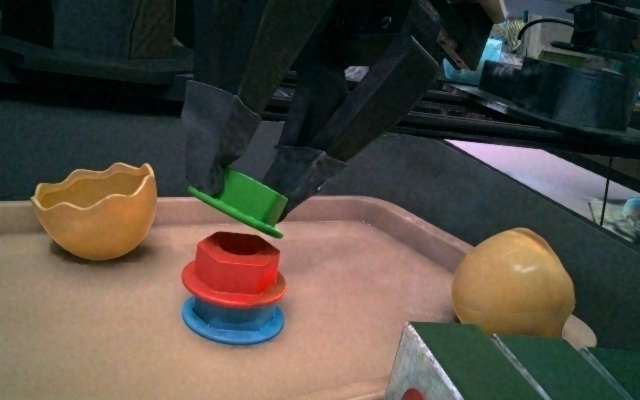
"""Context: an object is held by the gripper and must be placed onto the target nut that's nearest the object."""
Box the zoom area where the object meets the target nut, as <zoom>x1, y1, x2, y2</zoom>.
<zoom>160, 160, 330, 330</zoom>
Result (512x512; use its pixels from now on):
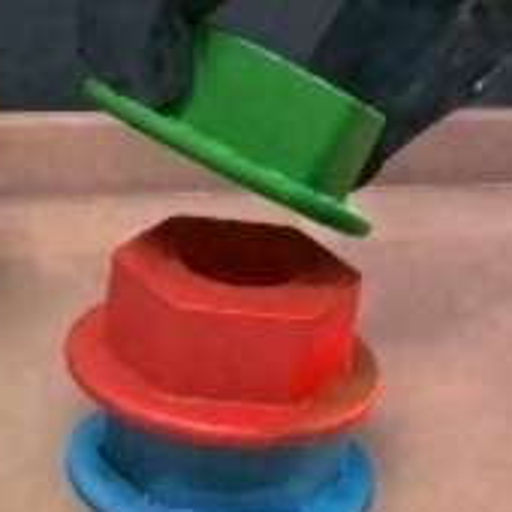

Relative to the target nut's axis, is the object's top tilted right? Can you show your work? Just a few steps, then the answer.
Leading end at (223, 168)
10 mm back along its center line: (267, 86)
If it were straight, that would be at (236, 81)
The difference has a component of 31.3 px right
At about 9.43 px/mm, that's 31.3 / 9.43 = 3.3 mm
Its top leans asin(3.3 / 10) = 19° that way, so its leading end points left
Answer: Yes

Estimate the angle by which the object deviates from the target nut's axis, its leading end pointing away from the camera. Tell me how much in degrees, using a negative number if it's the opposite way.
-18

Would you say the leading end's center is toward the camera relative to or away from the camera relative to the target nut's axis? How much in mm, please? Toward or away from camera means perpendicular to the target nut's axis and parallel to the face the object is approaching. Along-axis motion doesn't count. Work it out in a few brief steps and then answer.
Leading end at (223, 168), target nut at (239, 259)
Gap along the axis ≈ 8.4 mm
Pushed straight on, it lands at (213, 239)
Its miss has a component of 16.2 px away from the camera
Scale that way ≈ 3.71 px/mm
Offset = 16.2 / 3.71 = 4.4 mm
Answer: Away, 4.4 mm
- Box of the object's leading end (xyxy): [79, 93, 365, 242]
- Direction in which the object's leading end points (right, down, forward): [-0.46, 0.88, -0.04]
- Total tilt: 26°
